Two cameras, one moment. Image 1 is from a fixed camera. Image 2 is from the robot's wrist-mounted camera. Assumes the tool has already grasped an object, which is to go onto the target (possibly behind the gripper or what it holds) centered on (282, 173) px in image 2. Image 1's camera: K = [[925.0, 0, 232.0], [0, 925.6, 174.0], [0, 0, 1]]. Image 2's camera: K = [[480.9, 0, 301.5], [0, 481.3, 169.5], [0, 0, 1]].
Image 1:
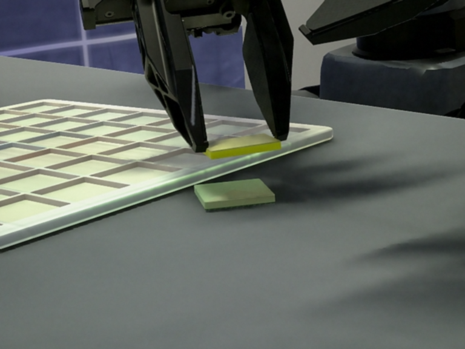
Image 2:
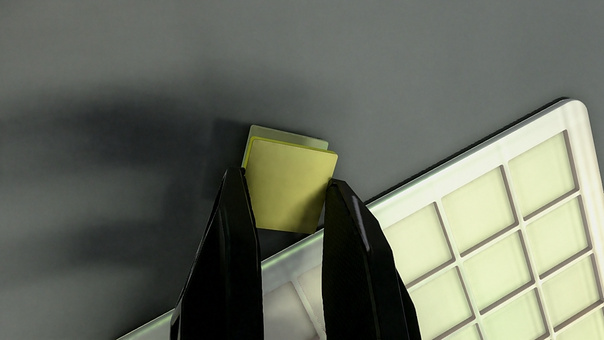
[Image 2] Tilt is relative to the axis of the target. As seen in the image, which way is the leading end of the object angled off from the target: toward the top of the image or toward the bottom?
top
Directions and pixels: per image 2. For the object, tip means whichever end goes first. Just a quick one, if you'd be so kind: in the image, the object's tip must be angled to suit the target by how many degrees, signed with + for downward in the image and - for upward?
+5°
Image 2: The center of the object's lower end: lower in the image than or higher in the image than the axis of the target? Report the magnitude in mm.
higher, 0.4 mm
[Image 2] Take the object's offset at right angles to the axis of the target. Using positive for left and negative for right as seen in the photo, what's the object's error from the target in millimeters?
+3.5 mm
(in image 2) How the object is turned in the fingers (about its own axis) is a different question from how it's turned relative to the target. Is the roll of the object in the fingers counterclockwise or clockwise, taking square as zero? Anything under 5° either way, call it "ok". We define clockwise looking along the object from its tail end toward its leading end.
ok
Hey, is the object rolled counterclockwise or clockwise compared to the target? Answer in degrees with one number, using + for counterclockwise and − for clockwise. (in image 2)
0
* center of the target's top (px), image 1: (233, 189)
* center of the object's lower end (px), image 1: (239, 150)
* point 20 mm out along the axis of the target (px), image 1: (230, 138)
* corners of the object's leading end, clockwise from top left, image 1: (199, 150), (265, 141), (282, 149), (211, 159)
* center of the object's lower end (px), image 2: (283, 185)
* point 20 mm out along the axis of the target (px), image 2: (298, 190)
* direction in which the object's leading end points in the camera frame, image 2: [-0.30, -0.33, 0.89]
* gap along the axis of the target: 15.1 mm
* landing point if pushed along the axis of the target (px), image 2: (272, 172)
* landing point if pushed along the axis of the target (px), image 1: (241, 188)
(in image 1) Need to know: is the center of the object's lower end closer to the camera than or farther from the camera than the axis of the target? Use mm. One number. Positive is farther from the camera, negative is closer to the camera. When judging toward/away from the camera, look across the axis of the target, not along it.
1.2
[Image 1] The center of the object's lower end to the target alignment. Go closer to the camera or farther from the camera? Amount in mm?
closer, 1.2 mm
